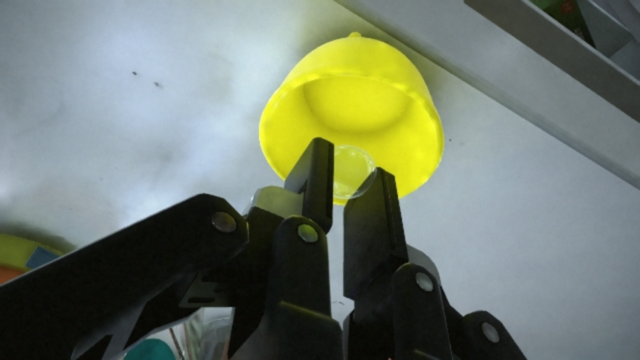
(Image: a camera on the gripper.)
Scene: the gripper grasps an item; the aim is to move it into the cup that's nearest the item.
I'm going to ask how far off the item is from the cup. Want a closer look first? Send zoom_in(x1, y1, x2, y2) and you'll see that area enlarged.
zoom_in(210, 0, 510, 300)
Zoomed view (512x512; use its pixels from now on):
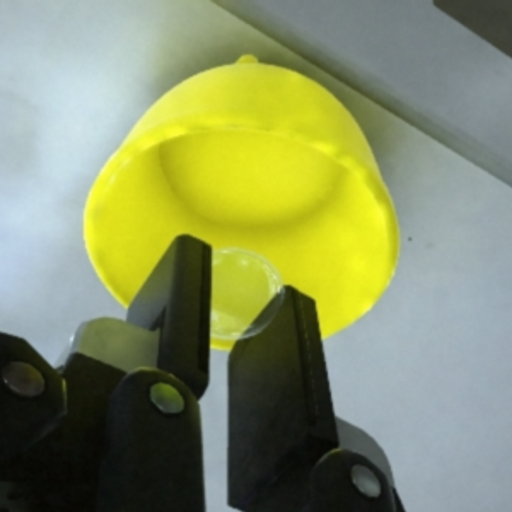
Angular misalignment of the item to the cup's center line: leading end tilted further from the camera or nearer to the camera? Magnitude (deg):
10° further
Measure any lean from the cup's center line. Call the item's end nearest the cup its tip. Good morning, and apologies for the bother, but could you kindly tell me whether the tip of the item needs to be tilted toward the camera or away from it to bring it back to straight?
Toward
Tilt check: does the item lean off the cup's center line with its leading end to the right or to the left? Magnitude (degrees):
5° left
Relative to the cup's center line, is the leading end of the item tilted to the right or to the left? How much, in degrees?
5° left
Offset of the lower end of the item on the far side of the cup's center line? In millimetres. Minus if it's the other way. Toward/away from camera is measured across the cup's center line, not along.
+3.5
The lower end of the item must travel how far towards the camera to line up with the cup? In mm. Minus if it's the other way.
+3.5
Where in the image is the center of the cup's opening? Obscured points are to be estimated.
(236, 254)
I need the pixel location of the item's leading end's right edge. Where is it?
(280, 290)
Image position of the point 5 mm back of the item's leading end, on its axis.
(230, 302)
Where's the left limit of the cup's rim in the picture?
(92, 234)
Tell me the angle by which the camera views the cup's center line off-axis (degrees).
43
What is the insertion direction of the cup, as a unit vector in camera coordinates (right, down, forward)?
[0.14, -0.73, 0.67]
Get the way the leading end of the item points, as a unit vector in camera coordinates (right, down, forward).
[0.04, -0.62, 0.79]
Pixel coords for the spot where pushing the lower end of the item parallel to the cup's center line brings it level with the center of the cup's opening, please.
(233, 267)
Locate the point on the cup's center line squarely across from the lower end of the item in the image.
(233, 272)
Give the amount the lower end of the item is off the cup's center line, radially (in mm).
3.5
